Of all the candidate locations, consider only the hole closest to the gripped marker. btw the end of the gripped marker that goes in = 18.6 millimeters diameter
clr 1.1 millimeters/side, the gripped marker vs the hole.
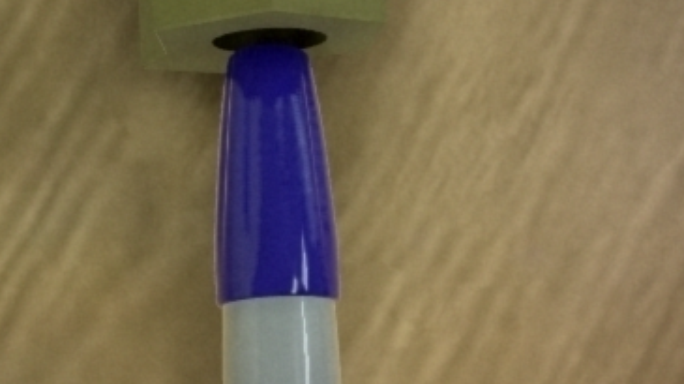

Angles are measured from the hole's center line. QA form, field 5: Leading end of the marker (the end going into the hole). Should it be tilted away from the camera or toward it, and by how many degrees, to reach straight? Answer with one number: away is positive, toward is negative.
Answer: -12°
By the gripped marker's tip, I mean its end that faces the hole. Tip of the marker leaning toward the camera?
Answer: No
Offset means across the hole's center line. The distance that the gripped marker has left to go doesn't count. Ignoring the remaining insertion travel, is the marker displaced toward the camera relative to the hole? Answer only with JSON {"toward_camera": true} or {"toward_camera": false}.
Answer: {"toward_camera": false}
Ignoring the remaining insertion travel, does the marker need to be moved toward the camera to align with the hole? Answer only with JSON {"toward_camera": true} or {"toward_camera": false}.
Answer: {"toward_camera": true}
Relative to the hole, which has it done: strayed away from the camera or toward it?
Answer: away
